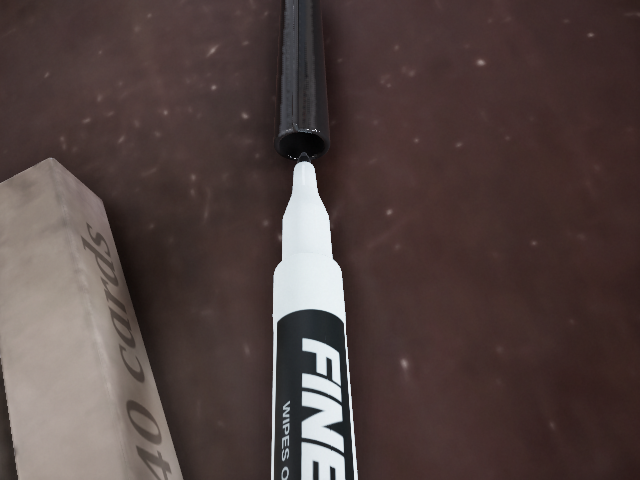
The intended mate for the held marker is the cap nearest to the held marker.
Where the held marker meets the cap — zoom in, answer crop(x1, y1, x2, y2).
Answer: crop(190, 70, 390, 270)
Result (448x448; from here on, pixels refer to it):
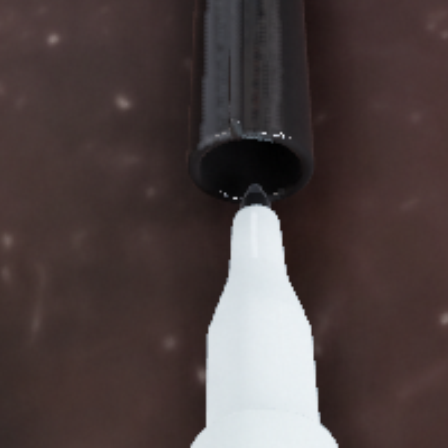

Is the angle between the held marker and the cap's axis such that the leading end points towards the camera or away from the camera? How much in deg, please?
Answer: 20 degrees away

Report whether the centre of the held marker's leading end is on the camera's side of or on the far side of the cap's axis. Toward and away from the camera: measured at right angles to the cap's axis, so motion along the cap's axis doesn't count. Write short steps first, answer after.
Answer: Leading end at [254, 186], cap at [250, 171]
Gap along the axis ≈ 0.1 mm
Pushed straight in, it lands at [254, 185]
Its miss has a component of 14.2 px away from the camera
Scale that way ≈ 6.43 px/mm
Offset = 14.2 / 6.43 = 2.2 mm
So: far side

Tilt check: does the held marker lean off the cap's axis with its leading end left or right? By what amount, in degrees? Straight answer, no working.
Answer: 1 degree left
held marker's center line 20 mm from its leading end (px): [260, 335]
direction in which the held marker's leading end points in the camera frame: [-0.04, -0.70, 0.72]
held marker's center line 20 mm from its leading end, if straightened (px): [257, 386]
